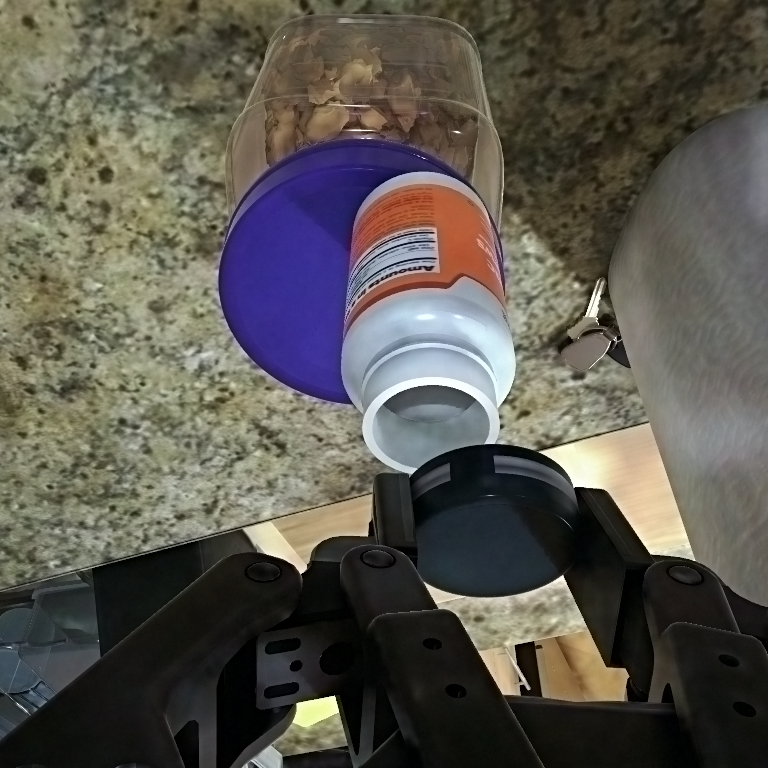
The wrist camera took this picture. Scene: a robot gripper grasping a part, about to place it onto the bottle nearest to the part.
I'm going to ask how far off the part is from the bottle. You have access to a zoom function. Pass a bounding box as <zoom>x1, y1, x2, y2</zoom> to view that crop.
<zoom>340, 270, 710, 640</zoom>
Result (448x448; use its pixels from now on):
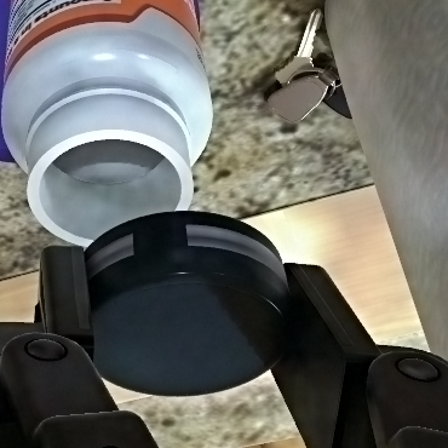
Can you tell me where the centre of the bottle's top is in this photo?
[110, 192]
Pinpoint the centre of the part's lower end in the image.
[177, 278]
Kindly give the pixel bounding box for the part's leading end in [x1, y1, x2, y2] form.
[73, 209, 282, 338]
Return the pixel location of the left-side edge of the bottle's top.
[27, 198]
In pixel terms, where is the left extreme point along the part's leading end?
[73, 284]
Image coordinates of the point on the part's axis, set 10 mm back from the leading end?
[181, 323]
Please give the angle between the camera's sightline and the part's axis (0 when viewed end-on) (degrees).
52.8°
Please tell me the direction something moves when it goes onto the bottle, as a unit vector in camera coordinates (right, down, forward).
[0.02, -0.65, 0.76]
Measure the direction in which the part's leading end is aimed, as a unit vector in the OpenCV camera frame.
[0.02, -0.69, 0.72]
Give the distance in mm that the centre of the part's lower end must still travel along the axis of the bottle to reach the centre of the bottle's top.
31 mm
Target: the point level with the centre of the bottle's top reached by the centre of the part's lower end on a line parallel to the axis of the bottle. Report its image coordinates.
[164, 165]
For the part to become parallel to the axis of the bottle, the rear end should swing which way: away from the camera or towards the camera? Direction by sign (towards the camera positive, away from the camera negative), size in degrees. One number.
2.9
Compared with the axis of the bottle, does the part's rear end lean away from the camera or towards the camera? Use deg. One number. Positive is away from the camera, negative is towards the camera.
2.9
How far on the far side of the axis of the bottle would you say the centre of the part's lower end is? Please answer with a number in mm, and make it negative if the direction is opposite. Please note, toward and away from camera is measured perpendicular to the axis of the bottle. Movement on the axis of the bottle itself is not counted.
-7
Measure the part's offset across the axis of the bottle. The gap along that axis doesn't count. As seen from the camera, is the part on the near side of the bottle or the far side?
near
